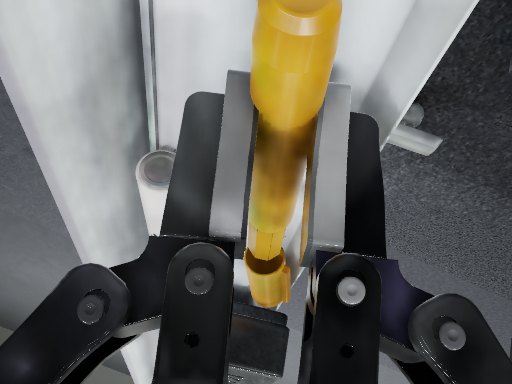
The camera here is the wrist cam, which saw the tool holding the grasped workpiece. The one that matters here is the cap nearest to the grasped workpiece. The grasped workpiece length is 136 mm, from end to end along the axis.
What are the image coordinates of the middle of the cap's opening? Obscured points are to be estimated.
[264, 256]
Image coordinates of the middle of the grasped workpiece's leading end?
[265, 243]
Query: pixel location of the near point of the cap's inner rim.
[265, 274]
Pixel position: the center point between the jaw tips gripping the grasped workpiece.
[285, 97]
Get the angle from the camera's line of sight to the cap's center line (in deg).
23.8°
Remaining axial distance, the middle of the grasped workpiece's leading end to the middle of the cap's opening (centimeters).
0.27 cm
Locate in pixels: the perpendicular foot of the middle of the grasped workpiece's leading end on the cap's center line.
[264, 253]
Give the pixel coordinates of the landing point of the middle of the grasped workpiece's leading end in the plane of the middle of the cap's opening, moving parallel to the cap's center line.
[265, 246]
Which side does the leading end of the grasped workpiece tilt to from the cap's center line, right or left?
Left
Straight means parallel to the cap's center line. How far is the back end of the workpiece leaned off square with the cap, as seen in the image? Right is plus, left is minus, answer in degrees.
3.8°
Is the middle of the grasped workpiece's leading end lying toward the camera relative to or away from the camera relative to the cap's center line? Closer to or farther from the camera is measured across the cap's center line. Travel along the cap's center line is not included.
Away
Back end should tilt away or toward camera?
away
